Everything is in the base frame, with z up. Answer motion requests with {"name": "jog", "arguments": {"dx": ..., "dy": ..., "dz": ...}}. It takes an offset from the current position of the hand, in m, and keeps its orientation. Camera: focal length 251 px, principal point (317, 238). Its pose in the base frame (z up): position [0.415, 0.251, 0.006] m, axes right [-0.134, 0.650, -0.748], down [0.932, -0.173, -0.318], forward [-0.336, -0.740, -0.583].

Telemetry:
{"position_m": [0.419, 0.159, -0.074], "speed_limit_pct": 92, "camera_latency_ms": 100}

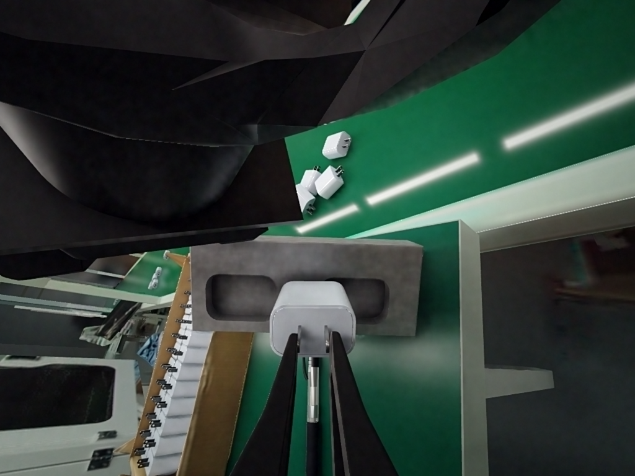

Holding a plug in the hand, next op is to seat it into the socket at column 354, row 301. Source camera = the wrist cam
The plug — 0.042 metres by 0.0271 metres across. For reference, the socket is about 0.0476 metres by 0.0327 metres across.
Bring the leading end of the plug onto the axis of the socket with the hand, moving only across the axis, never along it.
{"name": "jog", "arguments": {"dx": -0.002, "dy": 0.017, "dz": -0.022}}

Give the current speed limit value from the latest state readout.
92%

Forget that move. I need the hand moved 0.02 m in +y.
{"name": "jog", "arguments": {"dx": 0.000, "dy": 0.020, "dz": 0.000}}
